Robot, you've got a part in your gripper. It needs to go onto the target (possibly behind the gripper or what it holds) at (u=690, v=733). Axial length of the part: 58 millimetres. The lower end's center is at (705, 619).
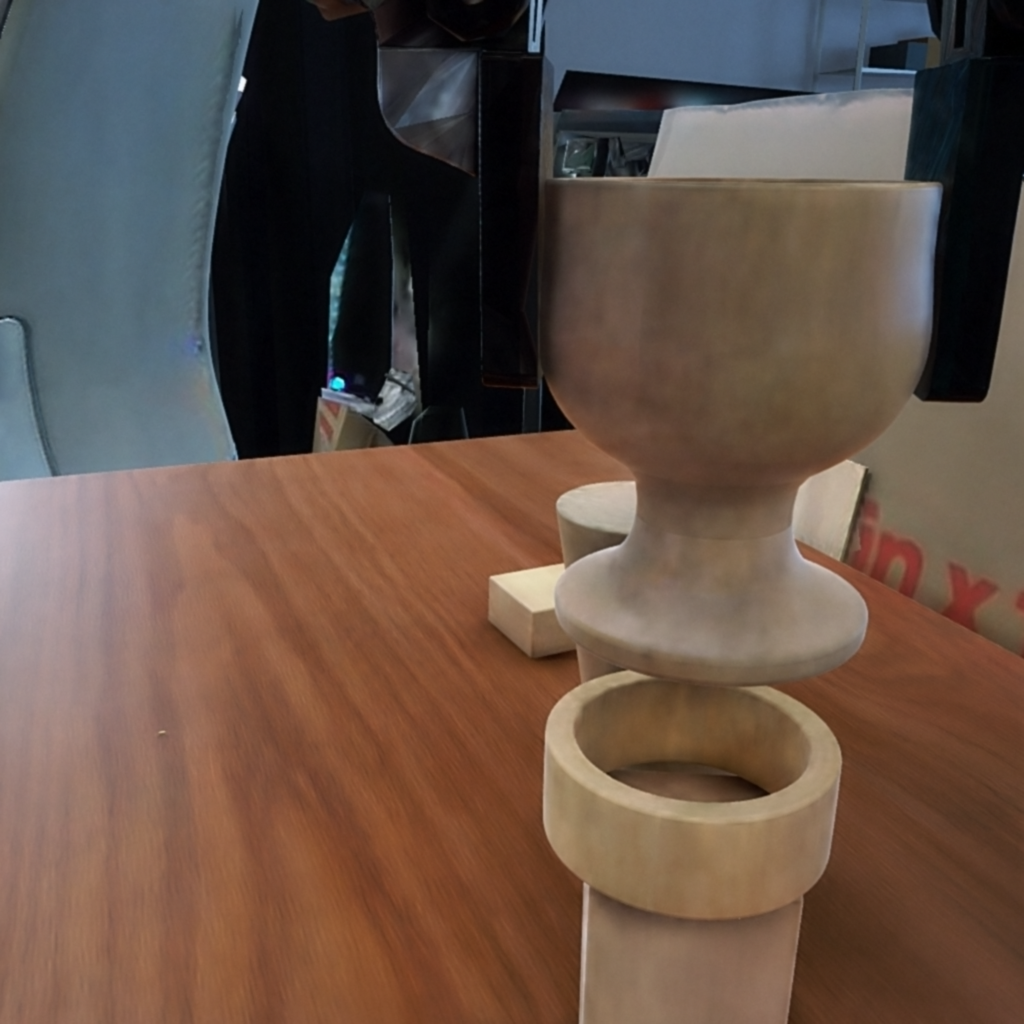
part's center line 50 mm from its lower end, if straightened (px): (735, 244)
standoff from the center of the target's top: 16.0 mm
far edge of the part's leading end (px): (709, 565)
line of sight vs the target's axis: 60°
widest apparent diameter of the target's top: 298 px
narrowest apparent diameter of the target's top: 151 px
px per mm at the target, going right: 7.3
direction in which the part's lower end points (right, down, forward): [-0.01, 0.95, 0.31]
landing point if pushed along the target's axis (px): (697, 722)
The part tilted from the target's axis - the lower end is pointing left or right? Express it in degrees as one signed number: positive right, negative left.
+1
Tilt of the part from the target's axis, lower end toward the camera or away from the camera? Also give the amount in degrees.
0°
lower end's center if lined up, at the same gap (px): (698, 628)
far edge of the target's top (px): (696, 666)
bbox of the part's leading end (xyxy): [554, 564, 864, 691]
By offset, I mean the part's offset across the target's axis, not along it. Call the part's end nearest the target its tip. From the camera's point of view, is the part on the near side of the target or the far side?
The far side.
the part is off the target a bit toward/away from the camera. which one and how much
away, 3.2 mm
